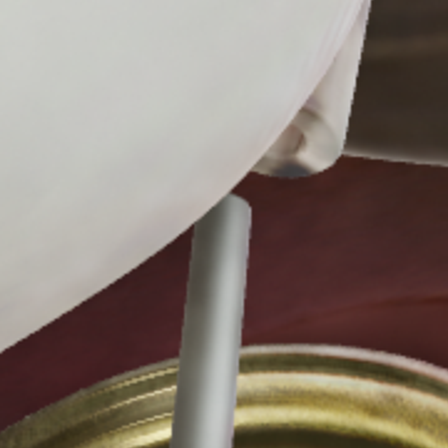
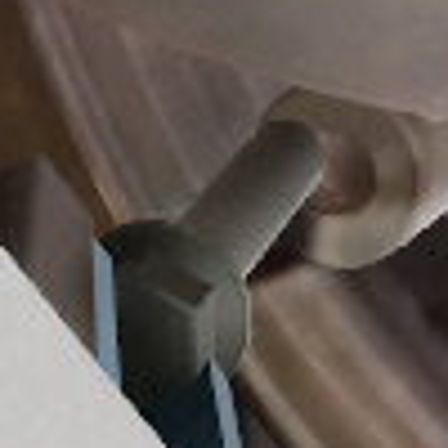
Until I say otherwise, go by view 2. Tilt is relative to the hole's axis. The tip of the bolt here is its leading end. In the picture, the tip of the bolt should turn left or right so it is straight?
right
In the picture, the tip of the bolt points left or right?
left
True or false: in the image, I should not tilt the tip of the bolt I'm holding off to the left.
True
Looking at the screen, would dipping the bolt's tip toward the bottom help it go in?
Yes
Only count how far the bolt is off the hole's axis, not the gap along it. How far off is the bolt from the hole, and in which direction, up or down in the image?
5 mm up
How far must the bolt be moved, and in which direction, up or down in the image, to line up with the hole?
5 mm down
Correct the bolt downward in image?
Yes
